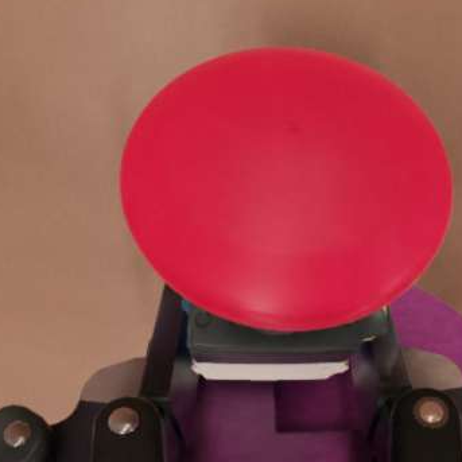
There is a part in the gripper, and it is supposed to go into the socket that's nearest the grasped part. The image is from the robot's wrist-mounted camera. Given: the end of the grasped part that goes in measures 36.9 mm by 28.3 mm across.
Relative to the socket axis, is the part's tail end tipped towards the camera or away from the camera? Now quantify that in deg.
28° towards
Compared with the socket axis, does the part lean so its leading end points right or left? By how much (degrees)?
5° left
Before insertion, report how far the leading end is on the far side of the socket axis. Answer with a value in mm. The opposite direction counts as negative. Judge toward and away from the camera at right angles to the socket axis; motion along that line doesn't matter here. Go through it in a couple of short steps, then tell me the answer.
Leading end at (266, 331), socket at (345, 382)
Gap along the axis ≈ 6.5 mm
Pushed straight in, it lands at (264, 346)
Its miss has a component of 21.6 px away from the camera
Scale that way ≈ 2.74 px/mm
Offset = 21.6 / 2.74 = 7.9 mm
Final answer: 7.9
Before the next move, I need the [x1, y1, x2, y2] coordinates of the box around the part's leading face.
[206, 284, 325, 380]
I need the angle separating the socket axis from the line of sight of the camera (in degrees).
38
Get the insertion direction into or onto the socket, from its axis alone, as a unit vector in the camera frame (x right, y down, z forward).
[-0.01, 0.87, 0.49]
